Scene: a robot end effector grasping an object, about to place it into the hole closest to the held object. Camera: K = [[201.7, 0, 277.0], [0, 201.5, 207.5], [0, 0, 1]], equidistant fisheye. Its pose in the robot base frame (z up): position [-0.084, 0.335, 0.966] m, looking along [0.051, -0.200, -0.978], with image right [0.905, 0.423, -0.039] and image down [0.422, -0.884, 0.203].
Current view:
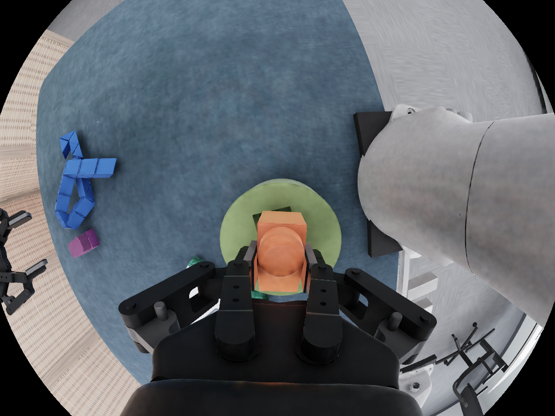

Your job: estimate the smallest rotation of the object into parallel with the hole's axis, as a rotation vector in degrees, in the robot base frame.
[1, 0, 0]

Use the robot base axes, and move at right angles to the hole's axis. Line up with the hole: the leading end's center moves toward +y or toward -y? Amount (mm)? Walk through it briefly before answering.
Move to the right ≈ -0.4 mm, along [0.93, 0.37, 0.00]
Move further from the camera ≈ 2.0 mm, along [0.37, -0.93, 0.00]
y: -0.4 × 0.37 + 2.0 × -0.93 = -2.0 mm
=> 2.0 mm -y

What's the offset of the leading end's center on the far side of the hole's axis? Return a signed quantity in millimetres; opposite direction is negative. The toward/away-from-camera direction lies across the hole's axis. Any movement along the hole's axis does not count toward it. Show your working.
Leading end at [280, 248], hole at [280, 245]
Gap along the axis ≈ 11.0 mm
Pushed straight in, it lands at [280, 243]
Its miss has a component of 2.0 px nearer to the camera
Scale that way ≈ 1.03 px/mm
Offset = 2.0 / 1.03 = 1.9 mm
=> -1.9

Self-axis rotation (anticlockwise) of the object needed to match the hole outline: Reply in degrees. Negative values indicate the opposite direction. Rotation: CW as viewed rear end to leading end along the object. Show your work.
Across its leading end, its midline runs from [262, 247] to [298, 249]
Matched to the hole, that would run from [262, 252] to [298, 244]
So it's rolled about 16° clockwise
=> 16
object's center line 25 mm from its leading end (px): [279, 261]
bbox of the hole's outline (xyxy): [252, 206, 305, 279]
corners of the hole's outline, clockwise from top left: [252, 215], [290, 206], [305, 272], [271, 279]
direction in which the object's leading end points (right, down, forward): [0.03, -0.19, 0.98]
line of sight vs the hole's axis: 22°
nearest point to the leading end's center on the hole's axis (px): [279, 250]
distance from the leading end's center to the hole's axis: 2.0 mm
